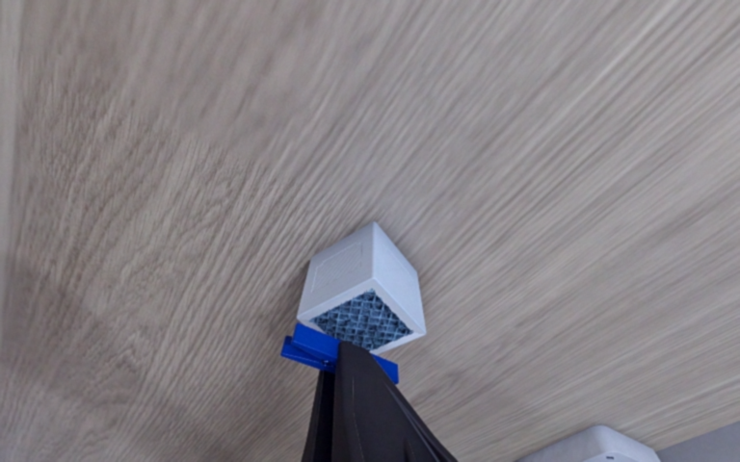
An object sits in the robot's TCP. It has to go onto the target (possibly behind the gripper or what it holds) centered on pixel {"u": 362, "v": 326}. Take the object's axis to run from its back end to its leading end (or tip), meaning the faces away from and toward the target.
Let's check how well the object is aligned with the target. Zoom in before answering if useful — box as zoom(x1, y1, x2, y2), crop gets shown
zoom(200, 160, 500, 460)
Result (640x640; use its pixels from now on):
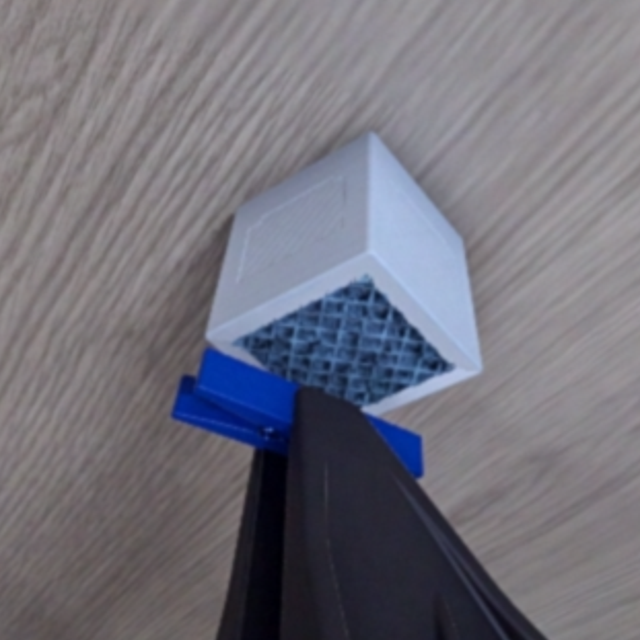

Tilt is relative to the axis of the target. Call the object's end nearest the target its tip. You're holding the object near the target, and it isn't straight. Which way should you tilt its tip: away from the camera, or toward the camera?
away

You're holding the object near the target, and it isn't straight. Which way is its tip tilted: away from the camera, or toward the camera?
toward

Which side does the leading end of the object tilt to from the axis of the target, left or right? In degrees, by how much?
0°
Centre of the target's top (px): (345, 354)
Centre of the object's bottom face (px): (308, 404)
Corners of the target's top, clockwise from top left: (199, 336), (371, 248), (486, 372), (325, 439)
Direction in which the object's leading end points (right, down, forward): [0.02, -0.61, 0.79]
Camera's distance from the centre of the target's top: 14.1 cm

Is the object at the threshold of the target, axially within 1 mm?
No
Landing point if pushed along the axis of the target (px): (312, 352)
